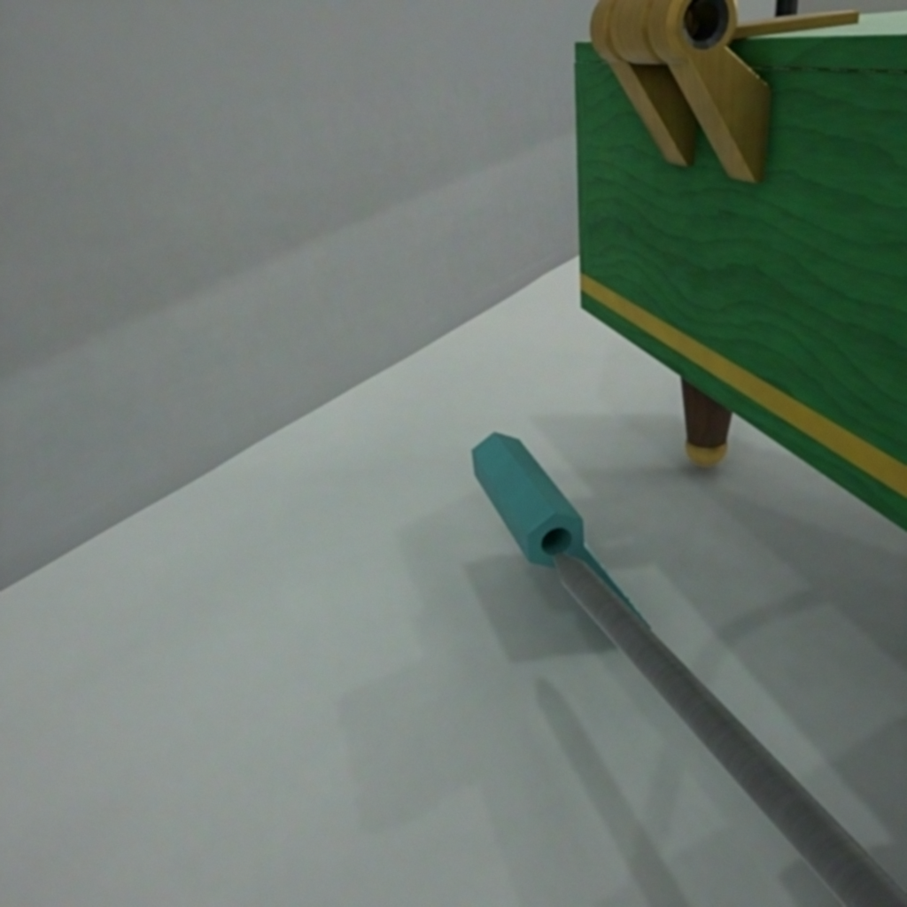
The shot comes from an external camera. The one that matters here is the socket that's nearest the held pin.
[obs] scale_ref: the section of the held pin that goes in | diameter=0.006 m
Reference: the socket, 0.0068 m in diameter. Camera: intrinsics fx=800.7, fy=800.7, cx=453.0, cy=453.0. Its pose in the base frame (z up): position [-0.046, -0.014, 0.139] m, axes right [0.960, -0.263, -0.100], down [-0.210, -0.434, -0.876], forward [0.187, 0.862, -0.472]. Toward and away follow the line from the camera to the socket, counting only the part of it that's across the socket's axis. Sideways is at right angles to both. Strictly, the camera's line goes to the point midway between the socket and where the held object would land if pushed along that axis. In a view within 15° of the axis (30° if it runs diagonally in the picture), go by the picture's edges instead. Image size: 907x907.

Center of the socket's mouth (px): (556, 541)
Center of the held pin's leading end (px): (559, 557)
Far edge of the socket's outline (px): (563, 552)
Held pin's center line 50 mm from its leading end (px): (702, 712)
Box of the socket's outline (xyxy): [541, 527, 571, 555]
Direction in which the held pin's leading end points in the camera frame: [-0.30, -0.33, 0.90]
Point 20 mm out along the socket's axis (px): (596, 598)
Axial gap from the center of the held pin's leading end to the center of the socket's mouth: 7.2 mm
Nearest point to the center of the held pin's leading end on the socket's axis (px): (569, 560)
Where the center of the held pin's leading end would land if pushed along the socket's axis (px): (546, 538)
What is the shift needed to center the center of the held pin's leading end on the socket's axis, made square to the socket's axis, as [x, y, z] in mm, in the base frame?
[2.3, 0.0, -1.5]
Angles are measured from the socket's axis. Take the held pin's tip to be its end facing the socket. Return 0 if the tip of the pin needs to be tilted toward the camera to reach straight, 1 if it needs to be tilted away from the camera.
0
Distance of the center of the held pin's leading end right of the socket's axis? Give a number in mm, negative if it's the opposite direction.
-1.4
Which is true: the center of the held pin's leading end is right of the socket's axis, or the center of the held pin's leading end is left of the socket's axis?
Left
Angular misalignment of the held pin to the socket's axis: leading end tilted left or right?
Left
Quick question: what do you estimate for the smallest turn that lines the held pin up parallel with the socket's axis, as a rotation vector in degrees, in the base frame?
[6, 0, -3]
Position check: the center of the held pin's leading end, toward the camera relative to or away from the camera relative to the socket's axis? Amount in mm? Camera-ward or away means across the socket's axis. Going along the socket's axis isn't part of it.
Toward, 2.3 mm
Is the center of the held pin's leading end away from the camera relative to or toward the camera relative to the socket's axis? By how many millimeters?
Toward, 2.3 mm
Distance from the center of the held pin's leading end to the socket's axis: 2.7 mm
